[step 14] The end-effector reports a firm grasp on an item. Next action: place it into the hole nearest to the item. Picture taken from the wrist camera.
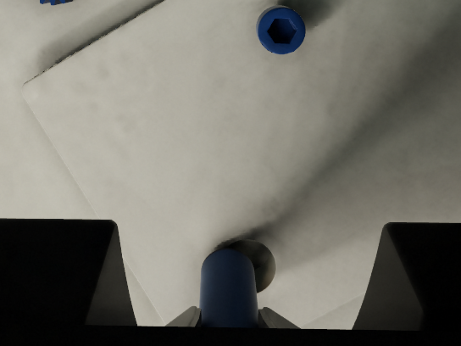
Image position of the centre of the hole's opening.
[247, 267]
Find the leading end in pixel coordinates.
[227, 271]
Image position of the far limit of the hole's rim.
[249, 294]
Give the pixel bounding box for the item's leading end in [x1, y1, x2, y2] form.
[200, 247, 254, 296]
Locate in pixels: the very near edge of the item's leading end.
[225, 247]
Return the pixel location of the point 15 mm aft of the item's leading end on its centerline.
[228, 303]
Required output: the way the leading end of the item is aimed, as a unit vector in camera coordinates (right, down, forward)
[0.04, -0.16, 0.99]
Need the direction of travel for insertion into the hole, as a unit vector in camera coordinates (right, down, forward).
[0.03, -0.09, 1.00]
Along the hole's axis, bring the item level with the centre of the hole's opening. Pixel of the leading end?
[227, 267]
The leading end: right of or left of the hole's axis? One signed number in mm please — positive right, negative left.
-5.9
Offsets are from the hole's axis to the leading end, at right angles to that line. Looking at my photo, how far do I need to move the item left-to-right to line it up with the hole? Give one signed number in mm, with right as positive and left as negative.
+5.9 mm
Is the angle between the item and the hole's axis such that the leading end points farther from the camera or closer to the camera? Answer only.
Closer
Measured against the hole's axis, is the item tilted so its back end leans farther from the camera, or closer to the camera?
Farther
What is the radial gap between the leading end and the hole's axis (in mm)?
5.9
